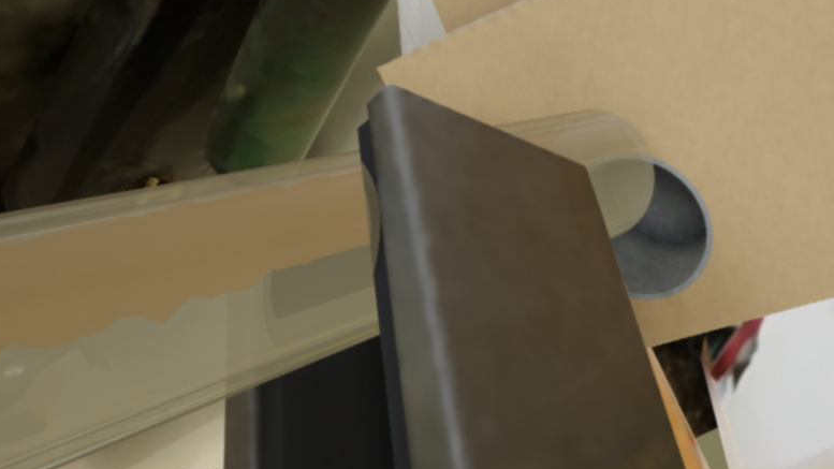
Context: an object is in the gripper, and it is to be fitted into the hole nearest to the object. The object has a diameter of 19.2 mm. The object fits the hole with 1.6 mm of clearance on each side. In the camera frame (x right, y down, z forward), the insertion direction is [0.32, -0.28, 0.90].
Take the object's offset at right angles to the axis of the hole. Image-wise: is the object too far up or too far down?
Too far up
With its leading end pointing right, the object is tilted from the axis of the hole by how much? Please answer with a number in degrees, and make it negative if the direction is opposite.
9
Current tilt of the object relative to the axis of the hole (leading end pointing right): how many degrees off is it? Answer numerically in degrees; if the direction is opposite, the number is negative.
9
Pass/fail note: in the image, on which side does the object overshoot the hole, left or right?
Left
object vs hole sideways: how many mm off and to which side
5 mm, left
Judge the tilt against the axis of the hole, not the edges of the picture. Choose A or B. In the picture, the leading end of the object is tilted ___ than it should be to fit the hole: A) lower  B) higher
A
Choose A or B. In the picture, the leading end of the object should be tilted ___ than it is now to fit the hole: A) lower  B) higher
B
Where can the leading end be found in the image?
[596, 173]
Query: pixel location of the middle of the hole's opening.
[635, 227]
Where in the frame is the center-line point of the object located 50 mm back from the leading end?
[371, 239]
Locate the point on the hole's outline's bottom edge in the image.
[634, 293]
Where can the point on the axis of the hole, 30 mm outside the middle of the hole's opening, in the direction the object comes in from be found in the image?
[564, 321]
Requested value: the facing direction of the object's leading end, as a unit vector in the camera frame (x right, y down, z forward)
[0.47, -0.07, 0.88]
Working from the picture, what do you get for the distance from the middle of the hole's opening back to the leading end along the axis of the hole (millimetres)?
4 mm
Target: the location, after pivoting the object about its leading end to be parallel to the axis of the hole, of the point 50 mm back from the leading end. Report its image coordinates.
[437, 340]
